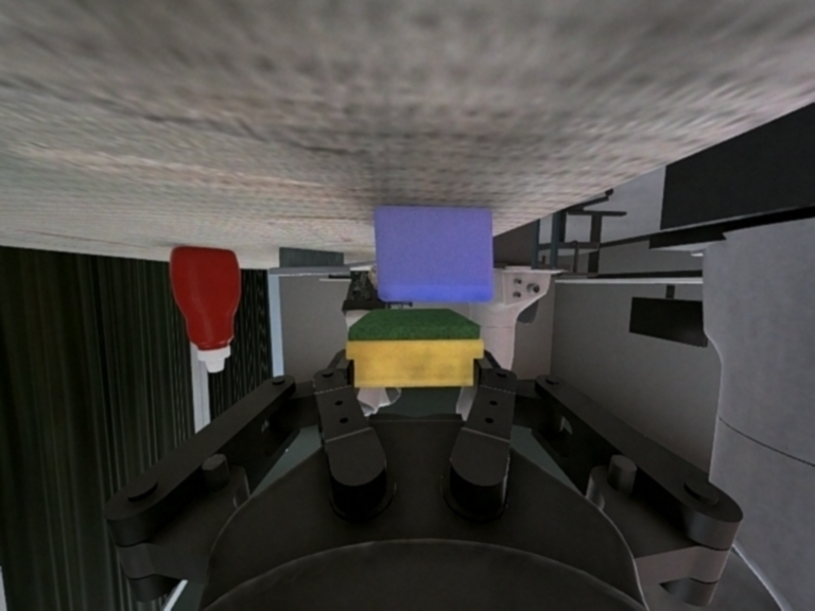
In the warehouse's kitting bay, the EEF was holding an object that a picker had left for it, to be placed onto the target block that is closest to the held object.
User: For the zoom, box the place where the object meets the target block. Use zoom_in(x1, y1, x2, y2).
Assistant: zoom_in(260, 200, 550, 490)
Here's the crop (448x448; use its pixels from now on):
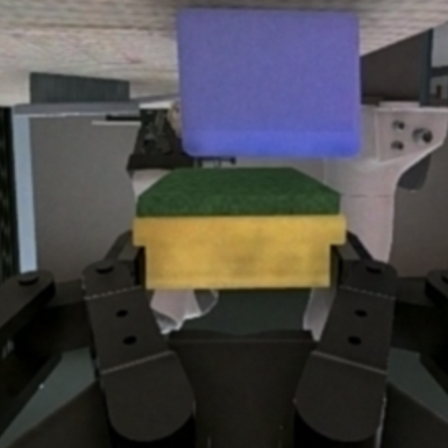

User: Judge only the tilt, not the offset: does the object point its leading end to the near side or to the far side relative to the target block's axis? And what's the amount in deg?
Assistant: 0°

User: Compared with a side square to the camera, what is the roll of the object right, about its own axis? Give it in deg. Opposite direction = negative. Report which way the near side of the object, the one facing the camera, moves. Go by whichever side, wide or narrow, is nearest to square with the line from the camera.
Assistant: 1

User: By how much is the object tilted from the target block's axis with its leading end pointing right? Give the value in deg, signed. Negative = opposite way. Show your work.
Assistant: Leading end at [235, 177]
20 mm back along its center line: [235, 221]
If it were straight, that would be at [234, 221]
The difference has a component of 1.0 px right
At about 2.24 px/mm, that's 1.0 / 2.24 = 0.4 mm
Its tail end leans asin(0.4 / 20) = 1° that way, so its leading end points left
So: -1

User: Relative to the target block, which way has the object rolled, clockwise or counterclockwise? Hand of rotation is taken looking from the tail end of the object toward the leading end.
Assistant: Counterclockwise
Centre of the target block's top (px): [264, 152]
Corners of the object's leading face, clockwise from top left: [134, 196], [173, 168], [292, 166], [344, 193]
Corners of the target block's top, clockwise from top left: [193, 148], [316, 149], [365, 159], [186, 158]
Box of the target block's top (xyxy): [186, 148, 365, 159]
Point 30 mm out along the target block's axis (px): [262, 216]
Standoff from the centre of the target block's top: 10.3 mm
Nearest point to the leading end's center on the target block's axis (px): [263, 174]
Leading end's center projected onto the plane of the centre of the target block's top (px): [235, 154]
